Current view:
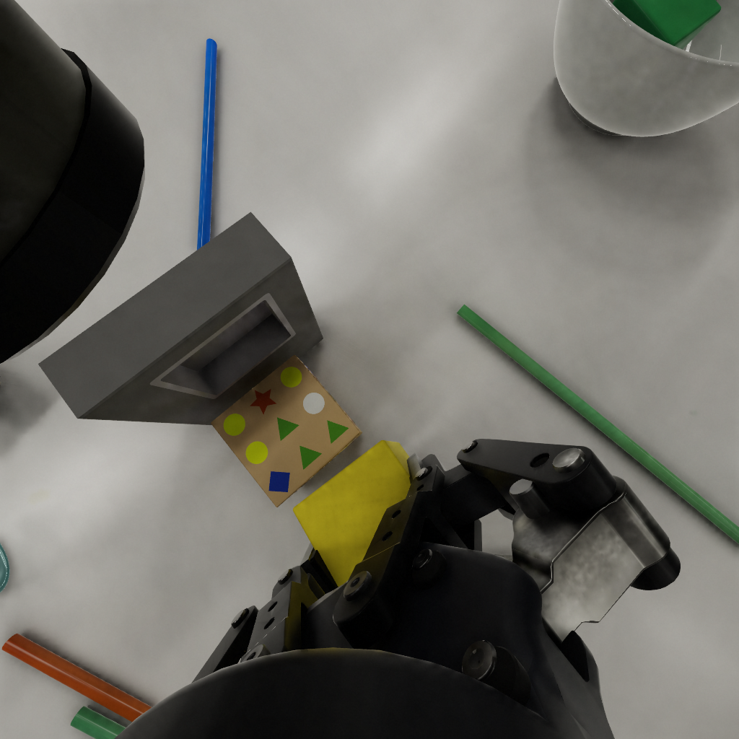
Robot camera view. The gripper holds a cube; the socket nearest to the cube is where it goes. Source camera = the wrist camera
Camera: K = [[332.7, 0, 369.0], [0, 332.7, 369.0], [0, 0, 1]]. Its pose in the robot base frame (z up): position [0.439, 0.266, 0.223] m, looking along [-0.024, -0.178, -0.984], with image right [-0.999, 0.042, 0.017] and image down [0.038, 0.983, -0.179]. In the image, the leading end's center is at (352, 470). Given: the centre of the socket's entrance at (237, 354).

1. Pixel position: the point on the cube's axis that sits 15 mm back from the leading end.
(369, 497)
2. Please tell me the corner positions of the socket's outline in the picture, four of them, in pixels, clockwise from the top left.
(159, 380), (265, 299), (291, 335), (216, 395)
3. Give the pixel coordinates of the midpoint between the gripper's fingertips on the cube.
(380, 504)
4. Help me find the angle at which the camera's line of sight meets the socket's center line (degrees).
67°
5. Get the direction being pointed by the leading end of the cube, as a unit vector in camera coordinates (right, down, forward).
[-0.57, -0.76, 0.31]
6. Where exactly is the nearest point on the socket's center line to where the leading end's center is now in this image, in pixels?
(343, 482)
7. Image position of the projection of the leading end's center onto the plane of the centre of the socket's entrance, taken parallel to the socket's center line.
(257, 356)
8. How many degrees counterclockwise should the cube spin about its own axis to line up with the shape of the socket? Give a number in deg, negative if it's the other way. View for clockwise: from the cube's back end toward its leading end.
-9
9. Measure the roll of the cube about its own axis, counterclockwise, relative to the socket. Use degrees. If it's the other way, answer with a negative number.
9
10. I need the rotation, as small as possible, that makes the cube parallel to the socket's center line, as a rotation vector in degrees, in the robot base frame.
[-8, -6, 6]
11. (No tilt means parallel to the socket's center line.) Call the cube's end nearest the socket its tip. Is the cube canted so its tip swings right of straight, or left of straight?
Right
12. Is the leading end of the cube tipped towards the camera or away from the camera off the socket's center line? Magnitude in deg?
away, 10°
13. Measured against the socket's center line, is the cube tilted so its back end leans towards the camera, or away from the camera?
towards
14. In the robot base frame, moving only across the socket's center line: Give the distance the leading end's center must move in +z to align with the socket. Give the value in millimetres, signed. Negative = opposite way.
18.1
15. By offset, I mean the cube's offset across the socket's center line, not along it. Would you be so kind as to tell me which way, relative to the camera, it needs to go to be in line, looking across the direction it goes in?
Toward the camera
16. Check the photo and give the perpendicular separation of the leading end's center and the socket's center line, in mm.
18.6 mm
